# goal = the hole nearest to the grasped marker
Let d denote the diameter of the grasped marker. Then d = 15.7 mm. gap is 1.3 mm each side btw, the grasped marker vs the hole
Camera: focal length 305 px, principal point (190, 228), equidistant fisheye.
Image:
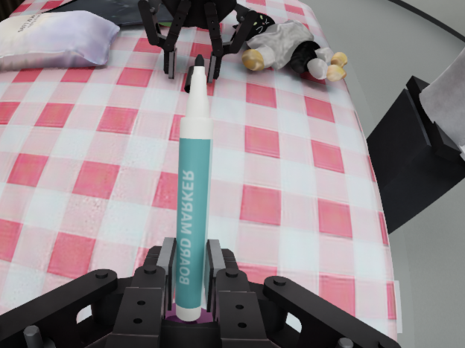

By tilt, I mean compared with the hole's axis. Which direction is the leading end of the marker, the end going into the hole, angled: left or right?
right

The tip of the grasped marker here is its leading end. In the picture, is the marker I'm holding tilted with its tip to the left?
No

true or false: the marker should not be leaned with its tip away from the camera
true

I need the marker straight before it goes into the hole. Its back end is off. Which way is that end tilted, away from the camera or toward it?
Toward the camera.

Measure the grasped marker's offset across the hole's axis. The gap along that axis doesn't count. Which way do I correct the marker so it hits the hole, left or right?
left

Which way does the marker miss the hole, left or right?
right

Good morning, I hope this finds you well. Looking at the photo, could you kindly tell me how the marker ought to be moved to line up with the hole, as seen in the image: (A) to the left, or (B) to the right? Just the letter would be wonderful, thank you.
A

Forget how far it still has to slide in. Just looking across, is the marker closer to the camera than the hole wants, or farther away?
farther away

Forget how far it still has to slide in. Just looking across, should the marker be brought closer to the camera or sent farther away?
closer

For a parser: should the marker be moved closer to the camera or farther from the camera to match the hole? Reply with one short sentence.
It should be moved closer to the camera.
